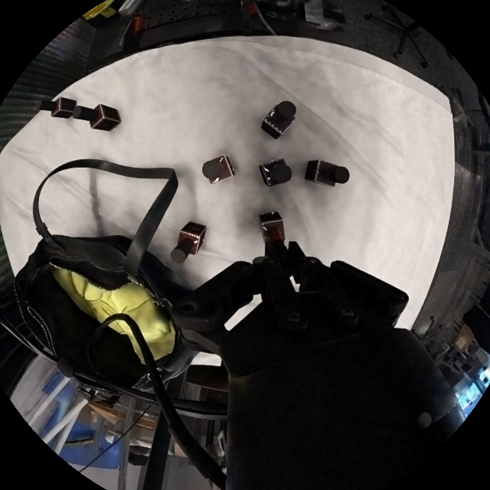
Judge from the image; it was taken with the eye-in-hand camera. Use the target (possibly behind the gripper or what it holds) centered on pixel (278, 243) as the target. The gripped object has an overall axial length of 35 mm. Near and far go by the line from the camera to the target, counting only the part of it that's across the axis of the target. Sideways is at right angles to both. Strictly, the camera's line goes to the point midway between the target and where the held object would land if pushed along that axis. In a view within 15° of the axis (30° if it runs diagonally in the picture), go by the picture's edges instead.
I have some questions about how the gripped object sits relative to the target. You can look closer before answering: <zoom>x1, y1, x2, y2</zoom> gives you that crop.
<zoom>220, 200, 320, 300</zoom>
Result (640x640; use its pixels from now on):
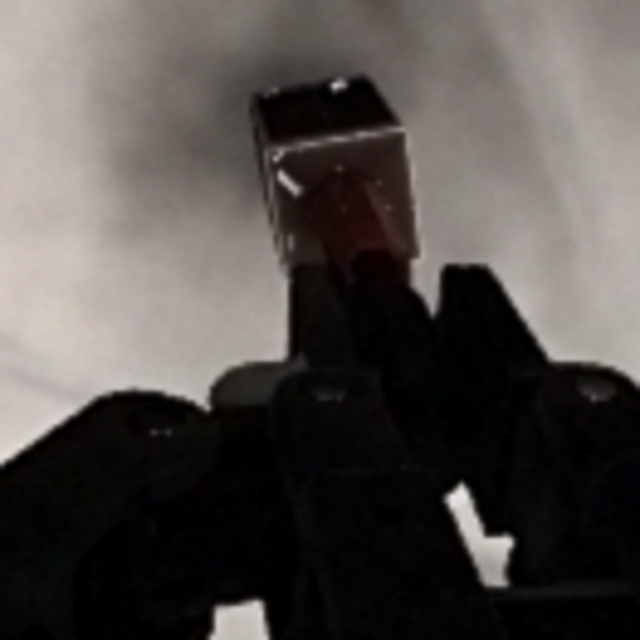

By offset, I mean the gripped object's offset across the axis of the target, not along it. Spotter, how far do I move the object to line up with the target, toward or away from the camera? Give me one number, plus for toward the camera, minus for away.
+3 mm
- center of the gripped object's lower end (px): [376, 329]
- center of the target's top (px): [374, 276]
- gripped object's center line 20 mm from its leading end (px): [398, 393]
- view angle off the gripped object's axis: 26.5°
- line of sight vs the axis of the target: 23.6°
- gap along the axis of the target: 12 mm
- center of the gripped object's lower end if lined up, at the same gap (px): [386, 306]
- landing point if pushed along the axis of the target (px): [365, 299]
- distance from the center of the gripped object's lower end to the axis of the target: 4 mm
